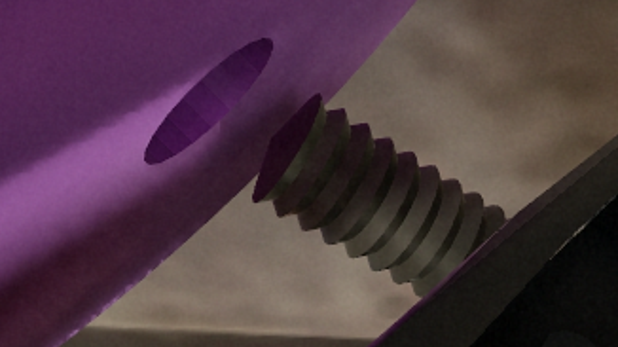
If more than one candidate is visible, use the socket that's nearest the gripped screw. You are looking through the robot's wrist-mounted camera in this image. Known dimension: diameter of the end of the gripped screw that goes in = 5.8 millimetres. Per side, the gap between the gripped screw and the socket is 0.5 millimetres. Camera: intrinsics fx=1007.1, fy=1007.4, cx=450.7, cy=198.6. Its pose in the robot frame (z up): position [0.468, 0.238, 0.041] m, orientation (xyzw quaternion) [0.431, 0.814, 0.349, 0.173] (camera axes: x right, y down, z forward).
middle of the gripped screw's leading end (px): (270, 138)
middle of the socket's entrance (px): (210, 102)
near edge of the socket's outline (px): (193, 86)
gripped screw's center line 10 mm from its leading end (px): (448, 244)
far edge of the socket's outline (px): (225, 115)
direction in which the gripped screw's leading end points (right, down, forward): [-0.80, -0.49, -0.34]
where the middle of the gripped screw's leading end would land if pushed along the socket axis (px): (247, 116)
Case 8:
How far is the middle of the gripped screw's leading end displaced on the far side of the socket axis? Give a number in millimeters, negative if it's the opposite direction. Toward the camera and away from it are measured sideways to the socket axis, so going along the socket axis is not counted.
7
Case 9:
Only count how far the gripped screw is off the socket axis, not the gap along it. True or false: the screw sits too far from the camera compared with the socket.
True
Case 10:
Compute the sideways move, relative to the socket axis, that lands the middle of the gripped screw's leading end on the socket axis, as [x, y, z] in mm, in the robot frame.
[-3.9, -2.9, 4.7]
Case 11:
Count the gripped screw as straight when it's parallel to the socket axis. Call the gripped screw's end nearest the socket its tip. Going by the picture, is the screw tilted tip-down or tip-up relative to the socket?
tip-down
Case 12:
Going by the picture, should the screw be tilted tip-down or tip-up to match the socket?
tip-up
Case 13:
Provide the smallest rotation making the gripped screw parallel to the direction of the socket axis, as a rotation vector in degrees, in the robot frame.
[23, -1, 2]
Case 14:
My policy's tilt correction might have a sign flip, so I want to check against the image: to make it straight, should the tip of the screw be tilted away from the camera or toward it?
The tip should be tilted away from the camera.
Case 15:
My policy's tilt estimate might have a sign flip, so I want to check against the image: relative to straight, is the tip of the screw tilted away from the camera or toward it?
The tip is tilted toward the camera.
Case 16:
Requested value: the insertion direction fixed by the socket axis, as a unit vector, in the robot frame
[0.01, -0.86, -0.52]
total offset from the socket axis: 7 mm
